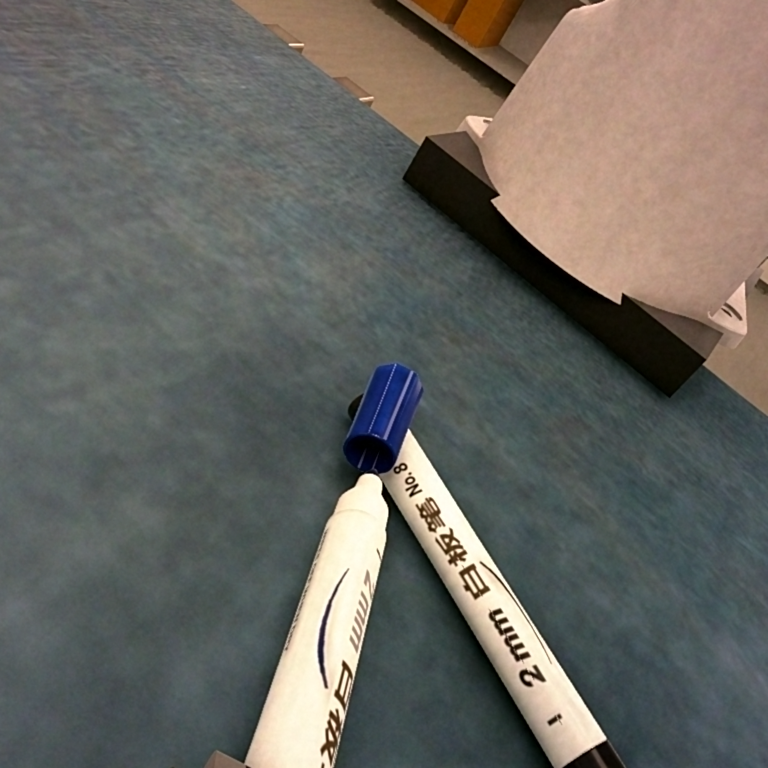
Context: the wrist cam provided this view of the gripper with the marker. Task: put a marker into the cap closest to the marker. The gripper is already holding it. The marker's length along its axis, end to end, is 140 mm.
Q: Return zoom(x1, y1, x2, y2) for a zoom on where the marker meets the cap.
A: zoom(300, 410, 490, 600)
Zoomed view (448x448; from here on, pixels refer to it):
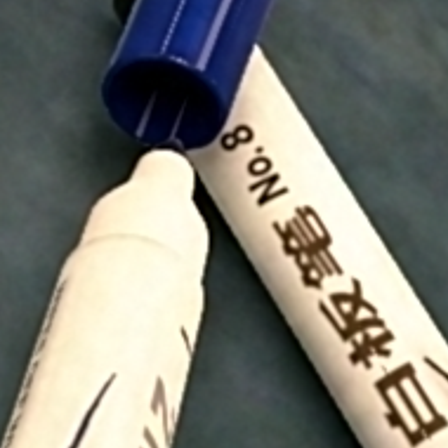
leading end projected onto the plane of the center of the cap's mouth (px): (179, 128)
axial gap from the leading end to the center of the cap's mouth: 2.5 mm
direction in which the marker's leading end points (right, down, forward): [0.15, -0.47, 0.87]
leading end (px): (173, 143)
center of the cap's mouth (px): (163, 105)
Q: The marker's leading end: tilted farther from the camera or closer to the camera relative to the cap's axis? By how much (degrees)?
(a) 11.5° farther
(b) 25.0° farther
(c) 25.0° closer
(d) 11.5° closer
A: a
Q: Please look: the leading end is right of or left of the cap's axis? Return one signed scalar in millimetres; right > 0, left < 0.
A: 2.7
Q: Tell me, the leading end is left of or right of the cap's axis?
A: right
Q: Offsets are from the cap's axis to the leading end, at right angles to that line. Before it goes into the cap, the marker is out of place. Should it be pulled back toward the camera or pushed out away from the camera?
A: Pulled back
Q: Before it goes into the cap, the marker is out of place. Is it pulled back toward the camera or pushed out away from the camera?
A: Pushed out
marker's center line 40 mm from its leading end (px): (105, 383)
